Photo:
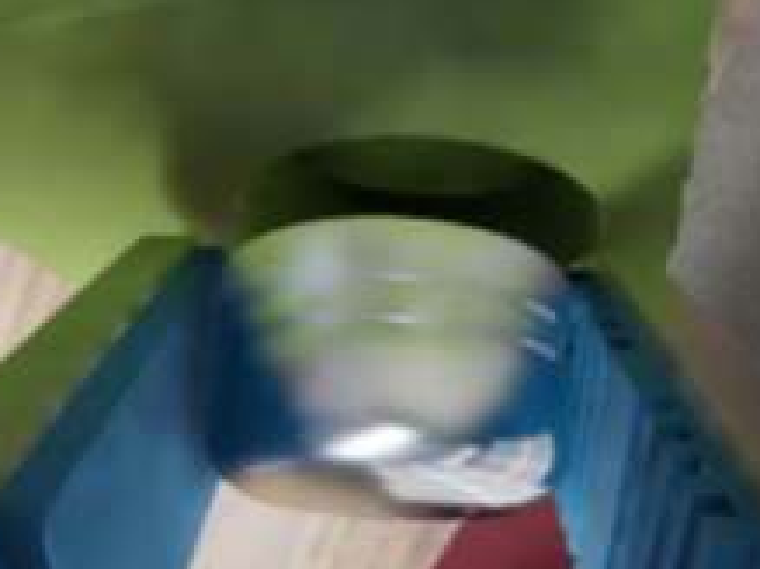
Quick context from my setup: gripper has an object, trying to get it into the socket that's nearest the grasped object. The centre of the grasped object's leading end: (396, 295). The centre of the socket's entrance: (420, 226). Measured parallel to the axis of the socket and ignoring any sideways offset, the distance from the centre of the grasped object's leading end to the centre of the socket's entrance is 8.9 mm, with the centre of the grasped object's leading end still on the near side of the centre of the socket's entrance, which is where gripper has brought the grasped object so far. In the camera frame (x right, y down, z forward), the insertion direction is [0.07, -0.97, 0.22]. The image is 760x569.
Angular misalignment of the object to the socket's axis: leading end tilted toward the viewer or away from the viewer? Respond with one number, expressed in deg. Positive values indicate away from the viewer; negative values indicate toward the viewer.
3

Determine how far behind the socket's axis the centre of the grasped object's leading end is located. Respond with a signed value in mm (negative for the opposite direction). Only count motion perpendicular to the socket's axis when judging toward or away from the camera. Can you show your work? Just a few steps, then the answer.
Leading end at (396, 295), socket at (420, 226)
Gap along the axis ≈ 8.9 mm
Pushed straight in, it lands at (402, 211)
Its miss has a component of 13.5 px toward the viewer
Scale that way ≈ 3.94 px/mm
Offset = 13.5 / 3.94 = 3.4 mm
Final answer: -3.4

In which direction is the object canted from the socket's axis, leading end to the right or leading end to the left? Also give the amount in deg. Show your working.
Leading end at (396, 295)
20 mm back along its center line: (385, 502)
If it were straight, that would be at (381, 503)
The difference has a component of 3.8 px to the right
At about 11.0 px/mm, that's 3.8 / 11.0 = 0.3 mm
Its tail end leans asin(0.3 / 20) = 1° that way, so its leading end points to the left
Final answer: left, 1 degree
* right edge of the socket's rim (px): (600, 241)
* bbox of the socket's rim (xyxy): [236, 136, 605, 287]
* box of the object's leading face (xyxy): [222, 216, 570, 349]
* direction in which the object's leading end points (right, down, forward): [0.05, -0.96, 0.27]
